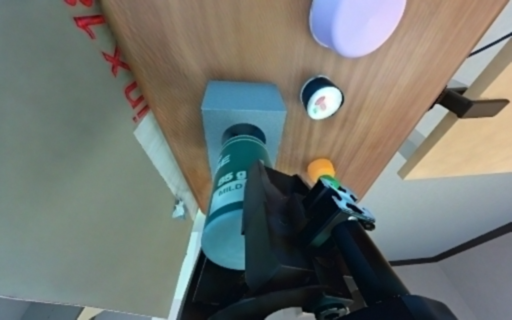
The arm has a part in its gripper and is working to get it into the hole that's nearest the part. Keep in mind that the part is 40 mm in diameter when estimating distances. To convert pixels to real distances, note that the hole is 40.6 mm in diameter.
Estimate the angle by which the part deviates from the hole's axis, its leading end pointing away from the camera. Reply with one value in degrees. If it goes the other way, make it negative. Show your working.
Leading end at [244, 157]
30 mm back along its center line: [245, 179]
If it were straight, that would be at [245, 188]
The difference has a component of 7.0 px closer to the camera
At about 0.9 px/mm, that's 7.0 / 0.9 = 7.8 mm
Its tail end leans asin(7.8 / 30) = 15° that way, so its leading end points farther from the camera
Answer: 15
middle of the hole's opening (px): [243, 142]
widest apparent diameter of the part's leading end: 49 px
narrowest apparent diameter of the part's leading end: 43 px
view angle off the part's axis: 29°
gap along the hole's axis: 22.6 mm
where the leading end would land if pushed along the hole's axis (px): [243, 140]
